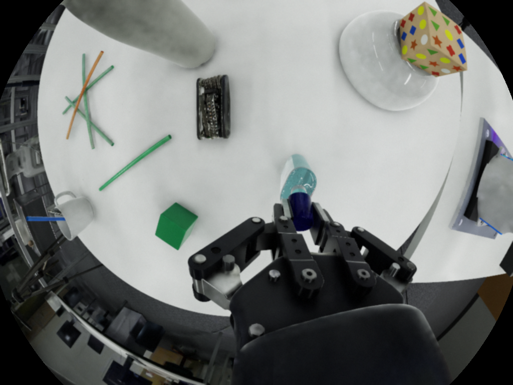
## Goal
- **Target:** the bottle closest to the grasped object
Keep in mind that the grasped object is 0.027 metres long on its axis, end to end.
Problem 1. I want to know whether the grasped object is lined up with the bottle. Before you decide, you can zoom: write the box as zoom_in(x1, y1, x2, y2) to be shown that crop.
zoom_in(250, 140, 350, 240)
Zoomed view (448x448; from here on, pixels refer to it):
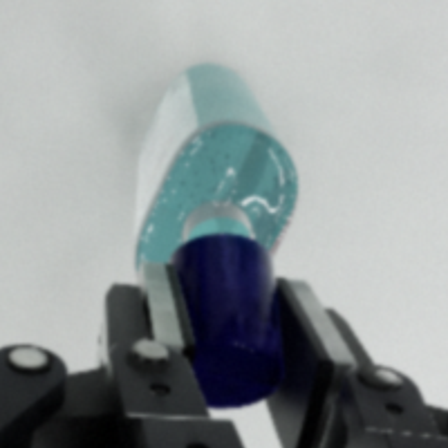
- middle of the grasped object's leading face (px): (220, 268)
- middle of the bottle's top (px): (216, 234)
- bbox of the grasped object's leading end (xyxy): [167, 232, 274, 300]
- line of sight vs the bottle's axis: 21°
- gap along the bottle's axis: 14.8 mm
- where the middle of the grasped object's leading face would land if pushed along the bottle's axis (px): (216, 242)
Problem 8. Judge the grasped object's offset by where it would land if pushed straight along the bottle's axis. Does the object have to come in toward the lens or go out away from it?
in
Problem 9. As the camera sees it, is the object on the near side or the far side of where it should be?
the far side
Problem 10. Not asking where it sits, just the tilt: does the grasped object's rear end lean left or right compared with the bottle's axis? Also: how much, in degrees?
left, 7°
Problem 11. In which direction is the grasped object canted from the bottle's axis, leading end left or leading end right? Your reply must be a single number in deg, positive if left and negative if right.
-7
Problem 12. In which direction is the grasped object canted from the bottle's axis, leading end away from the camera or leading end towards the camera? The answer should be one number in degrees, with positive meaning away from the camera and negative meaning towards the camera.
-27
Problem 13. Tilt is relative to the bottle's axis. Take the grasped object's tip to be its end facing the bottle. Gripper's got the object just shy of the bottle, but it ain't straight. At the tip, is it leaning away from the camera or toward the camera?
Toward
